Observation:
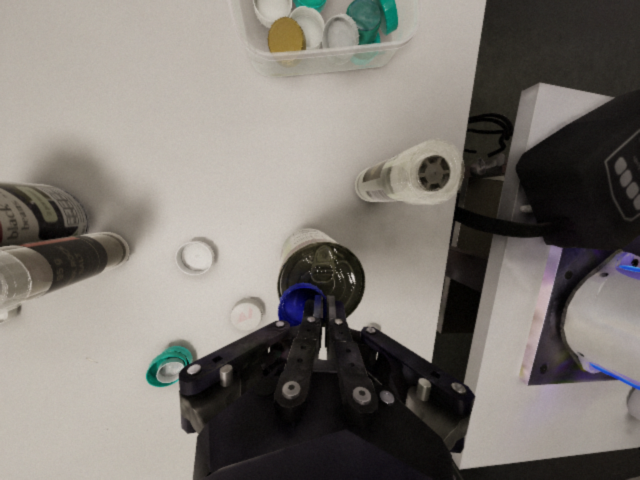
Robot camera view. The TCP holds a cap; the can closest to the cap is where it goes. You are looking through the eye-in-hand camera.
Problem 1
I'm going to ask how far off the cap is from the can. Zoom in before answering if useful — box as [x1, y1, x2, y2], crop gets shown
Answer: [170, 170, 380, 380]
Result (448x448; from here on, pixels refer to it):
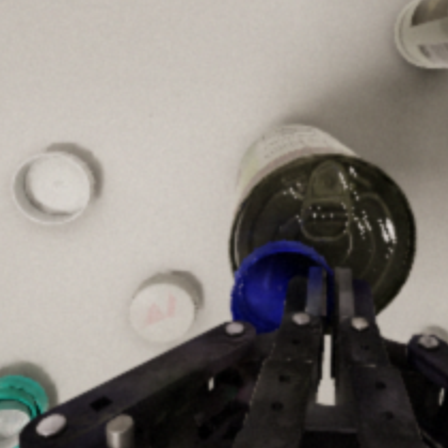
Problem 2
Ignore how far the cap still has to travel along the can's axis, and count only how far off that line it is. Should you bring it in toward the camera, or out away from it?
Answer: In toward the camera
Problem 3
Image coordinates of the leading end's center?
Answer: (282, 287)
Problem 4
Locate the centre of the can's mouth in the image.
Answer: (325, 247)
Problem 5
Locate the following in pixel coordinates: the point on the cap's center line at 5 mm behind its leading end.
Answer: (283, 292)
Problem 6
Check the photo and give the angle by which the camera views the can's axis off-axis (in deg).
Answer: 23 degrees
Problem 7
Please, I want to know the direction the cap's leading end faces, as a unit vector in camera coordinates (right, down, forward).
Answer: [-0.16, -0.16, 0.97]
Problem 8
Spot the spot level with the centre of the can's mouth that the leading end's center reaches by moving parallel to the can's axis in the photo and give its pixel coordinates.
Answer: (282, 285)
